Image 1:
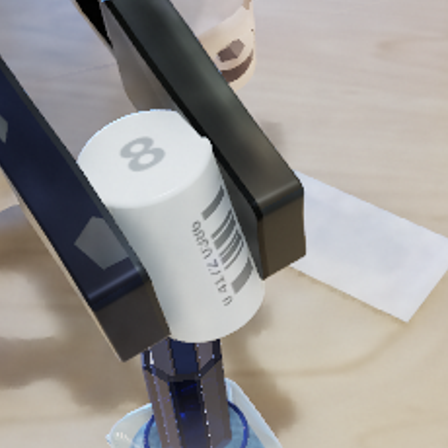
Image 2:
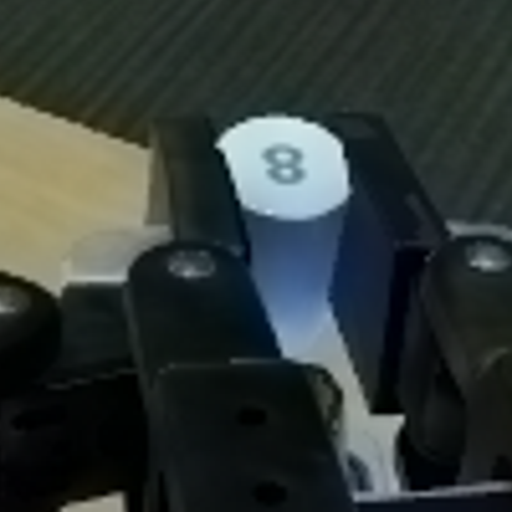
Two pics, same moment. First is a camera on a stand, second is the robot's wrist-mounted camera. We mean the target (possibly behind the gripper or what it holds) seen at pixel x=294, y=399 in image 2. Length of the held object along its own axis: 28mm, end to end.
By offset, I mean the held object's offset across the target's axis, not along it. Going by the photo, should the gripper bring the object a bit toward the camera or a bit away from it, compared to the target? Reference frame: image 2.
A bit toward the camera, 4.3 mm.

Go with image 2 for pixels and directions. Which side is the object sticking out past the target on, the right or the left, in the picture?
left

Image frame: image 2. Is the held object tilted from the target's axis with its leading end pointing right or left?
Left

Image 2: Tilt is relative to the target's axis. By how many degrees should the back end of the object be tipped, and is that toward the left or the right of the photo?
12°, toward the left.

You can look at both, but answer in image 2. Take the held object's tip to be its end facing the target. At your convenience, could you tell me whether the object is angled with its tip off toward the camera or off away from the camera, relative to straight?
Away

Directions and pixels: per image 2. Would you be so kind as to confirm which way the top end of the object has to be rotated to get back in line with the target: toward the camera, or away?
Away
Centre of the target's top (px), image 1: [181, 350]
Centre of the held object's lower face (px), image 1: [206, 295]
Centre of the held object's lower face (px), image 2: [255, 310]
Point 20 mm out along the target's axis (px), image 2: [286, 307]
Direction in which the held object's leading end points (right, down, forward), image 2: [-0.01, 0.73, 0.69]
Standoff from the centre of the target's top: 15.0 mm
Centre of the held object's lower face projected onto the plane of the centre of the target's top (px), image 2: [263, 377]
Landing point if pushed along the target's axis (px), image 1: [215, 358]

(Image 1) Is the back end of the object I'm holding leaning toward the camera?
Yes.
